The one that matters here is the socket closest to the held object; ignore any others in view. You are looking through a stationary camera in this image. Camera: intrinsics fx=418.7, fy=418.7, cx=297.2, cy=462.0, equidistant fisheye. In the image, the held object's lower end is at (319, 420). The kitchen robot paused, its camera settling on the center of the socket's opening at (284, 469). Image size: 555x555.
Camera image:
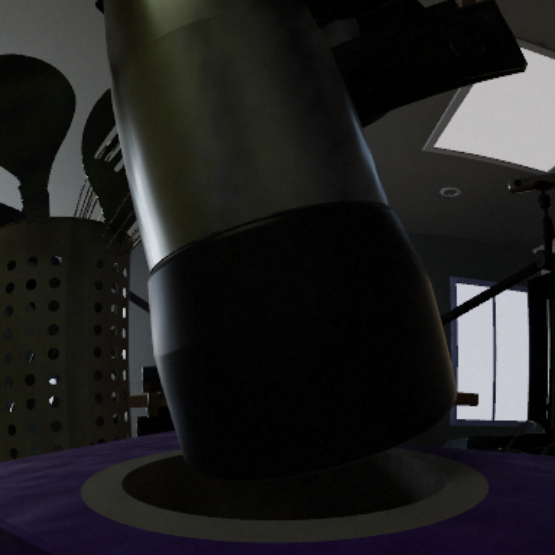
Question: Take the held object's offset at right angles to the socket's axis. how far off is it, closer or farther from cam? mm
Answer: farther, 7 mm
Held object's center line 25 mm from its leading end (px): (284, 289)

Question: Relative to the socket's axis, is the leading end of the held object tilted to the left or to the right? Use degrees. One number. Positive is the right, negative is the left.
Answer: 15

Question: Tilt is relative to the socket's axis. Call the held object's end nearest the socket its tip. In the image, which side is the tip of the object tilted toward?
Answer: Right
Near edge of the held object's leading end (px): (336, 472)
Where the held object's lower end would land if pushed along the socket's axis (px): (319, 461)

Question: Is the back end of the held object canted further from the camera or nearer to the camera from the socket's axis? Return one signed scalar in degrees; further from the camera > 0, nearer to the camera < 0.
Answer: -11
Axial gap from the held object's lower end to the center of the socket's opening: 8 mm
